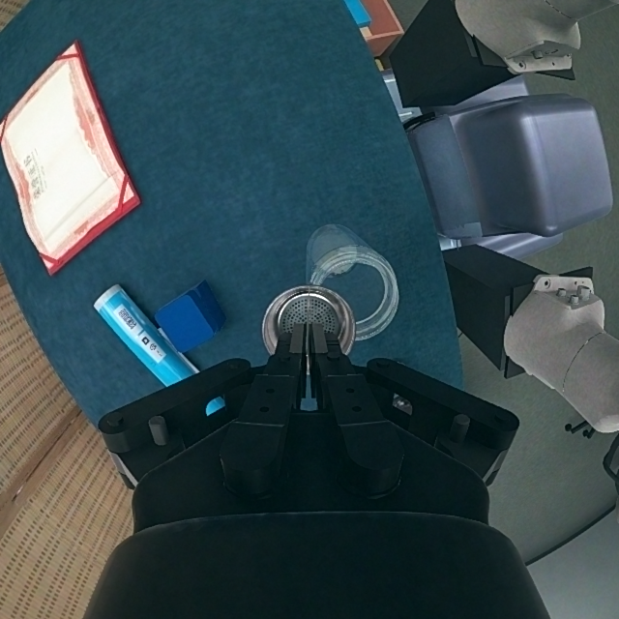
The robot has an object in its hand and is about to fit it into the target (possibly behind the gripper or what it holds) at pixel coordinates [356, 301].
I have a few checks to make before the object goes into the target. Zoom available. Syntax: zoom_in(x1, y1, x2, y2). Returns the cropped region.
zoom_in(170, 190, 480, 500)
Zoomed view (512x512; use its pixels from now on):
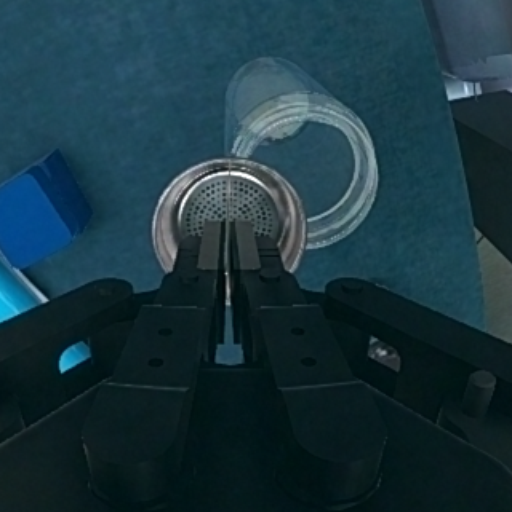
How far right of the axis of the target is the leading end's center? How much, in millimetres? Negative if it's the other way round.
-32.4
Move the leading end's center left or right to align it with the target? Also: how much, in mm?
right, 32.4 mm
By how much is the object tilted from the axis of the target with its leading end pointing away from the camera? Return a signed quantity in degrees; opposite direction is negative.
8.2
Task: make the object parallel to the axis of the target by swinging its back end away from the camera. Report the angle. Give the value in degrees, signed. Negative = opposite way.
8.2
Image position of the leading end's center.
(229, 222)
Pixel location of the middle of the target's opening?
(308, 184)
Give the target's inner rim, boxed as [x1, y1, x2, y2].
[243, 121, 370, 243]
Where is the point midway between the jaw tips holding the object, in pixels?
(227, 258)
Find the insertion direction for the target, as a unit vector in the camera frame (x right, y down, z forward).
[-0.02, -0.36, 0.93]
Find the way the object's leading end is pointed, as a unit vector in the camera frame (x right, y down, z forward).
[-0.02, -0.22, 0.97]
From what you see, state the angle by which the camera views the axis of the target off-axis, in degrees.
22.1°
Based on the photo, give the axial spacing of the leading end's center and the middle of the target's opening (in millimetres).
24.0 mm
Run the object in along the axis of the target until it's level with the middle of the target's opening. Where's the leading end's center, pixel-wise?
(228, 198)
